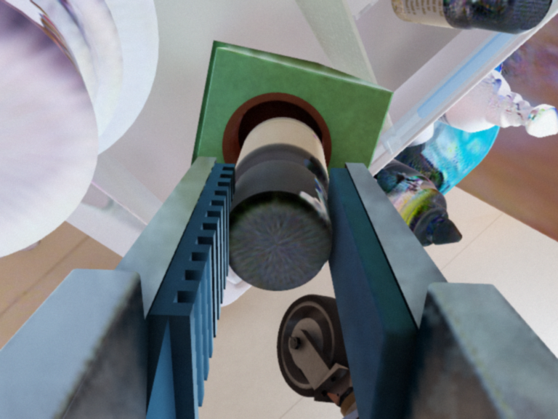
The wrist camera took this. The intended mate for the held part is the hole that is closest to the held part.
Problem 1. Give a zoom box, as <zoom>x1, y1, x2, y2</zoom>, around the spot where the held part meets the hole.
<zoom>170, 60, 420, 310</zoom>
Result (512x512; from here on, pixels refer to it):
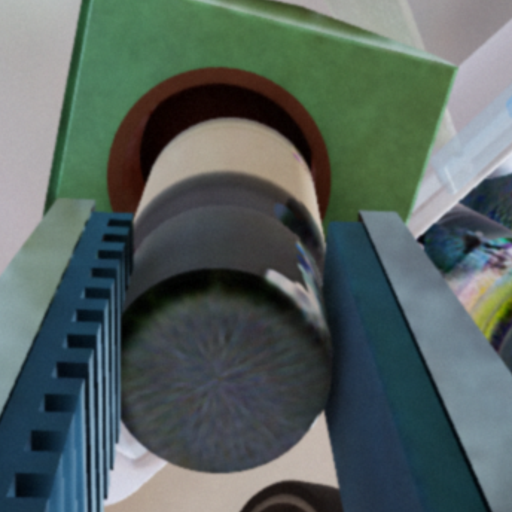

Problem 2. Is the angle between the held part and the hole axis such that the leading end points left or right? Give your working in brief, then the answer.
Leading end at (230, 199)
50 mm back along its center line: (219, 341)
If it were straight, that would be at (202, 322)
The difference has a component of 17.6 px right
At about 10.69 px/mm, that's 17.6 / 10.69 = 1.6 mm
Its tail end leans asin(1.6 / 50) = 2° that way, so its leading end points left
=> Left

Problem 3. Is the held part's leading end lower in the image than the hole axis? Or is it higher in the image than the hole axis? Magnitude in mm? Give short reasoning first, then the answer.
Leading end at (230, 199), hole at (218, 182)
Gap along the axis ≈ 2.8 mm
Pushed straight in, it lands at (231, 195)
Its miss has a component of 12.5 px down in the image
Scale that way ≈ 6.67 px/mm
Offset = 12.5 / 6.67 = 1.9 mm
=> Lower, 1.9 mm

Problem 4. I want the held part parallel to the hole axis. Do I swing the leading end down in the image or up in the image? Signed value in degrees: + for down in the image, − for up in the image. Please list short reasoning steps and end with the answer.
Leading end at (230, 199)
50 mm back along its center line: (219, 341)
If it were straight, that would be at (202, 322)
The difference has a component of 19.1 px down in the image
At about 9.98 px/mm, that's 19.1 / 9.98 = 1.9 mm
Its tail end leans asin(1.9 / 50) = 2° that way, so its leading end points up in the image
=> 2

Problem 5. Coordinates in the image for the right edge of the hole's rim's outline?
(315, 184)

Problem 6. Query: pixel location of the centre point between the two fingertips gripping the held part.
(223, 290)

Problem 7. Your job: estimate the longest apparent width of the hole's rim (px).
195 px

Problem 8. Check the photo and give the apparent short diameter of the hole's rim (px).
190 px

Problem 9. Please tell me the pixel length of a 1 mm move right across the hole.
6.8

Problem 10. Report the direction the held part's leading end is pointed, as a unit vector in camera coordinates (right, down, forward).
[0.03, -0.38, 0.93]
